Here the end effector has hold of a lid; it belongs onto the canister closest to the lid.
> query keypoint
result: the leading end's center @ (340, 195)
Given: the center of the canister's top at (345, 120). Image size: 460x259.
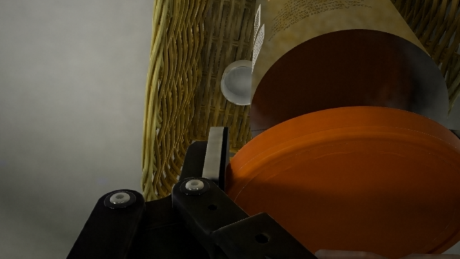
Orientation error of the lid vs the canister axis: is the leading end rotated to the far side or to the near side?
near side
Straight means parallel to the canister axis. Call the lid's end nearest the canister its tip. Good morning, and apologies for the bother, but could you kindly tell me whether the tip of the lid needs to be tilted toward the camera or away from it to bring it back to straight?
Away
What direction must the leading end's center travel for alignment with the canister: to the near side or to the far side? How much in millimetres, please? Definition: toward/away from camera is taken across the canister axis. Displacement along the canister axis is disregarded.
2 mm to the near side
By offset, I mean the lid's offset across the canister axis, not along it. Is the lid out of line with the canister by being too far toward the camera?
No
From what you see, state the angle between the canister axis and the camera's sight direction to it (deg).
34
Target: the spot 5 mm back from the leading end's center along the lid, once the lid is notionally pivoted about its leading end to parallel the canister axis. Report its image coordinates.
(342, 206)
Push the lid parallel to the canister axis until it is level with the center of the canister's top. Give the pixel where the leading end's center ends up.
(326, 128)
